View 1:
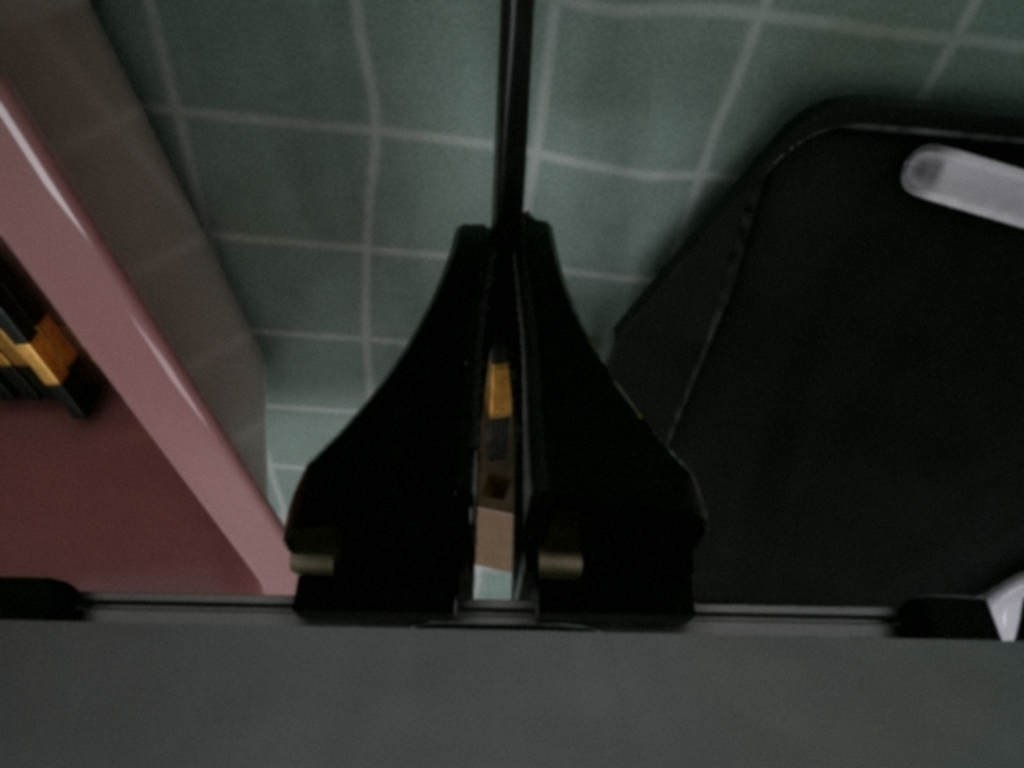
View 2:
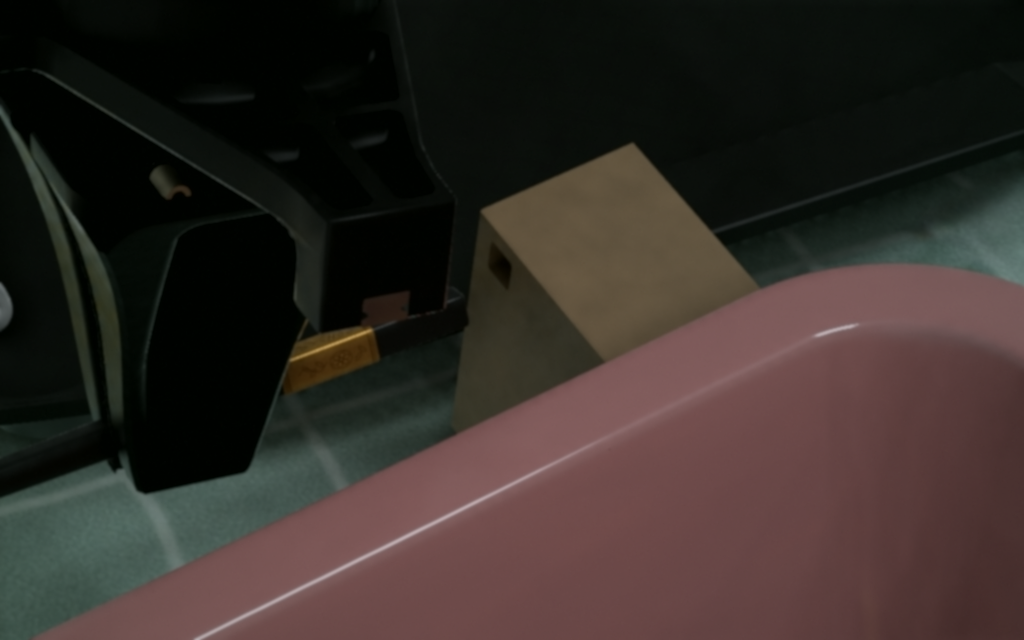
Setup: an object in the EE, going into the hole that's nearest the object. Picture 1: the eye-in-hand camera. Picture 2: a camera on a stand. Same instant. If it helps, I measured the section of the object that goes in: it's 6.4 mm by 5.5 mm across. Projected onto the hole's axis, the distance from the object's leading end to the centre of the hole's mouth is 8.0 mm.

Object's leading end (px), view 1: (495, 453)
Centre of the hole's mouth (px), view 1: (496, 486)
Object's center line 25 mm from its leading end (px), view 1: (498, 387)
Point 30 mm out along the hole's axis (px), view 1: (484, 414)
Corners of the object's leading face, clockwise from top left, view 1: (482, 445), (502, 442), (508, 460), (487, 464)
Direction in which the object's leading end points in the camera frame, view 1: [-0.05, 0.70, 0.71]
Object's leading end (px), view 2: (462, 305)
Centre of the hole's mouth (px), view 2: (499, 266)
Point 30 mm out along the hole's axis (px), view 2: (355, 331)
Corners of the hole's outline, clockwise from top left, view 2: (491, 239), (512, 265), (508, 292), (487, 266)
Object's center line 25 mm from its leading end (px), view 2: (333, 353)
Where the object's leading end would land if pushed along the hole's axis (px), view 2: (500, 288)
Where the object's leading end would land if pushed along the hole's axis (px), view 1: (498, 470)
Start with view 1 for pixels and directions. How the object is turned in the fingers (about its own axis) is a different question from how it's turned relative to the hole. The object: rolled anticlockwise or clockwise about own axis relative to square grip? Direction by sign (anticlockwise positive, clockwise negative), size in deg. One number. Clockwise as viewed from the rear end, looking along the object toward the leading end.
14
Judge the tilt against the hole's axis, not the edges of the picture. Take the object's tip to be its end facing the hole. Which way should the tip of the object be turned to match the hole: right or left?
Right
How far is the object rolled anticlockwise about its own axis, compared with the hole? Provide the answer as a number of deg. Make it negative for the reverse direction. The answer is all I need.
29
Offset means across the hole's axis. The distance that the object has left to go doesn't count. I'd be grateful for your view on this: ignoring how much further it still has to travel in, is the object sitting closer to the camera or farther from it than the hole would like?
farther
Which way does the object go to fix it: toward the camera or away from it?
Toward the camera, 5 mm.
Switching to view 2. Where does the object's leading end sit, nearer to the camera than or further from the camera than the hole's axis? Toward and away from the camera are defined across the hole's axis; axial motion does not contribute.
Further
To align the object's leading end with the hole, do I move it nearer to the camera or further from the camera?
Nearer
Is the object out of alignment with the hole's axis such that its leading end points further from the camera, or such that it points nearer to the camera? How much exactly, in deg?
6° nearer
